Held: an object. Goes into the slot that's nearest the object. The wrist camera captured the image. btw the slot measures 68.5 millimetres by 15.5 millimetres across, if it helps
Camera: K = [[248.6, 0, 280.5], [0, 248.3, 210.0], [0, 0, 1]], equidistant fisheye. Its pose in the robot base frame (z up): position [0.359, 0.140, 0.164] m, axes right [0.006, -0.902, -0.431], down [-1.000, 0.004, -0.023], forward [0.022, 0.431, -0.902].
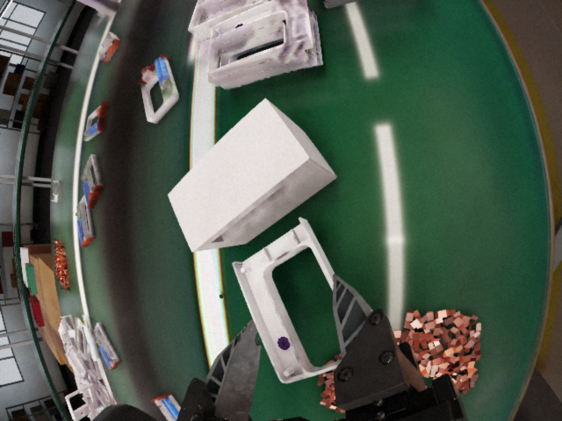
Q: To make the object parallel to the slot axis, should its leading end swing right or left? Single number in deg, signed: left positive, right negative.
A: 6
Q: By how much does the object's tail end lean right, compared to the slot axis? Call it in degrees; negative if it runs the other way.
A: -6
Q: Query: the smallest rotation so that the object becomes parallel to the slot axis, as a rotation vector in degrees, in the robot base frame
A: [7, -10, 0]
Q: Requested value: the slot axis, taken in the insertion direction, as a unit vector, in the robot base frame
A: [0.83, 0.56, 0.00]
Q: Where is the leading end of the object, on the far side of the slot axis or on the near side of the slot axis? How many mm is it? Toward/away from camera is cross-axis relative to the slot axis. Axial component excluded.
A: Unclear from this view: somewhere between 9.0 mm to the far side and 20.0 mm to the far side. I'd look again from closer, or from another side.
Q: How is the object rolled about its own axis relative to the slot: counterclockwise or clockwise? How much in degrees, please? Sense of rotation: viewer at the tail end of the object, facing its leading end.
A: clockwise, 1 degree
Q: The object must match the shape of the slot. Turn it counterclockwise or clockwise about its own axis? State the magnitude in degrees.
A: counterclockwise, 1 degree
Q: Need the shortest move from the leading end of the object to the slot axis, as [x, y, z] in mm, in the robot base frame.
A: [2.6, -3.9, 12.4]
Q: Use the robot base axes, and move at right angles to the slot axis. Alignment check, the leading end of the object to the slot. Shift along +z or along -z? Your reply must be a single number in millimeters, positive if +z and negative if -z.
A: 12.4
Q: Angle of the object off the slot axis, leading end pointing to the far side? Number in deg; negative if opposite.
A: 11
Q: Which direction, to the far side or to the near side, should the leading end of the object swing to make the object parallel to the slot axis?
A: near side
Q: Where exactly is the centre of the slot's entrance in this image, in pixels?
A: [250, 216]
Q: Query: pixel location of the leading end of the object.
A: [267, 243]
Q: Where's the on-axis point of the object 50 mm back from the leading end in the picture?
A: [296, 308]
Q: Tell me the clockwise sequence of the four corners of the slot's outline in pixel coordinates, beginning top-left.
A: [210, 242], [284, 185], [293, 187], [224, 241]
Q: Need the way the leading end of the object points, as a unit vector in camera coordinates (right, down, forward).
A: [-0.39, -0.81, 0.45]
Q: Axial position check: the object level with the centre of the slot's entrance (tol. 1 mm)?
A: no
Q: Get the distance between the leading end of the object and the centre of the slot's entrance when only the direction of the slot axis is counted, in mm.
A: 19.2 mm
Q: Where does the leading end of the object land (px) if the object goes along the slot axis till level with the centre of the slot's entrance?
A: [254, 220]
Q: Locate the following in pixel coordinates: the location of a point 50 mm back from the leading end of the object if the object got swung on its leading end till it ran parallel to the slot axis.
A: [303, 304]
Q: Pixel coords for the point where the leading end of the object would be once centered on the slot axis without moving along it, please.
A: [263, 241]
